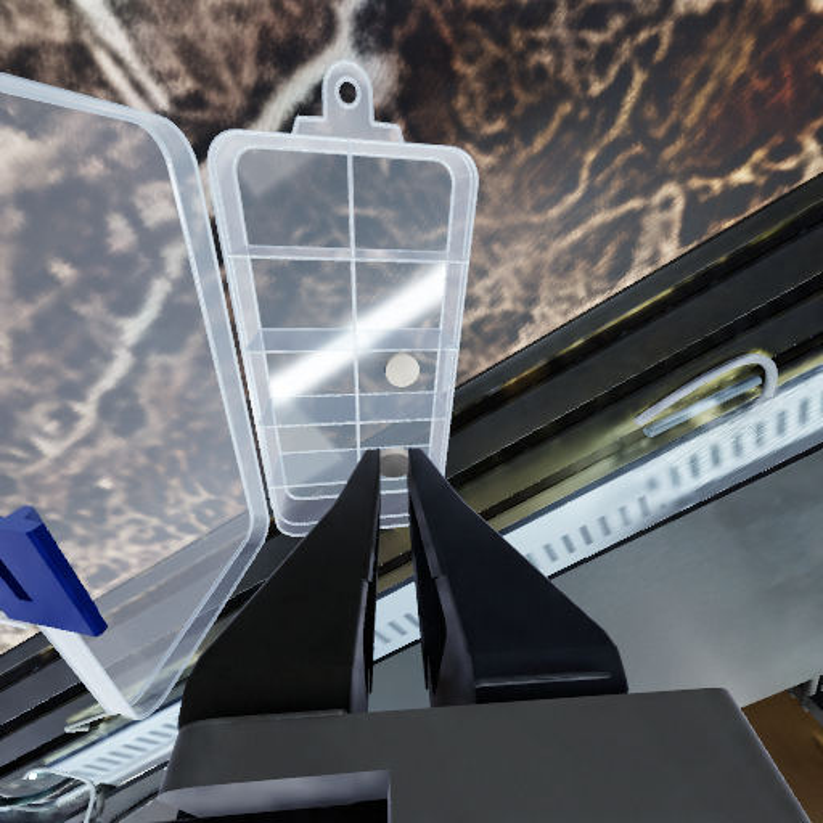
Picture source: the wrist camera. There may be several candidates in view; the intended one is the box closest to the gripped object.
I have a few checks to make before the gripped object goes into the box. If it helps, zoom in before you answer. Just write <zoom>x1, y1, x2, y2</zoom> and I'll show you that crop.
<zoom>310, 330, 510, 530</zoom>
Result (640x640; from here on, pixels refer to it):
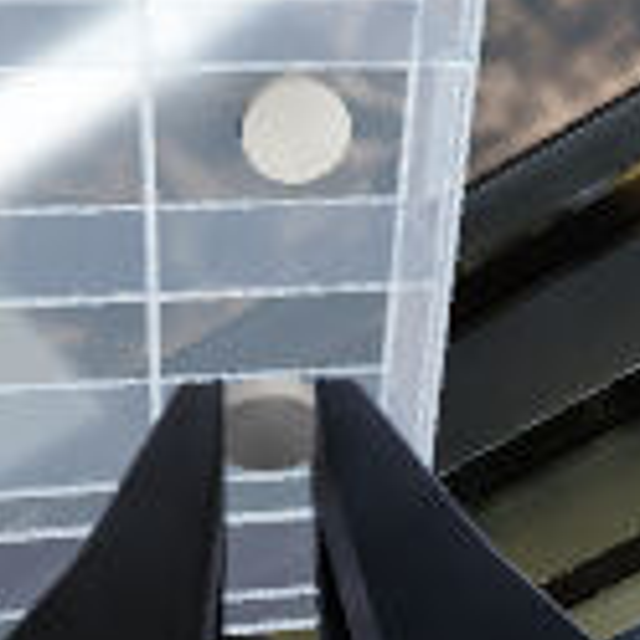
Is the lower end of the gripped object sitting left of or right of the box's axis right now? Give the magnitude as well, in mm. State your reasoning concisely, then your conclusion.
Leading end at [267, 406], box at [300, 386]
Gap along the axis ≈ 6.2 mm
Pushed straight in, it lands at [260, 371]
Its miss has a component of 35.3 px left
Scale that way ≈ 9.28 px/mm
Offset = 35.3 / 9.28 = 3.8 mm
Final answer: left, 3.8 mm
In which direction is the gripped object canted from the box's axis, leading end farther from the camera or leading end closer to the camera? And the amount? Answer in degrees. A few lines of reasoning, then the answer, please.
If it were straight, the gripped object would be seen about 38° from end-on
It's seen about 50° from end-on
Its rear end leans 50 - 38 = 12° farther from the camera, so its leading end points closer to the camera
Final answer: closer, 12°
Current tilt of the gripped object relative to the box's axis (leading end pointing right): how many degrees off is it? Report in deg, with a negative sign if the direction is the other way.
7
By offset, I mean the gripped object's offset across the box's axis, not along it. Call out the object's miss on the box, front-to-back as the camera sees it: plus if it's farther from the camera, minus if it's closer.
-3.1 mm
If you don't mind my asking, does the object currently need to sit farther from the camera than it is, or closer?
farther
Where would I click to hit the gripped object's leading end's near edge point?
[257, 368]
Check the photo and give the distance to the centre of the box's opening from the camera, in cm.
12.9 cm
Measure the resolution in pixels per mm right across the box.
9.2
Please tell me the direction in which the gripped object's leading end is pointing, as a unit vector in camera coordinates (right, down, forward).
[-0.08, -0.67, 0.73]
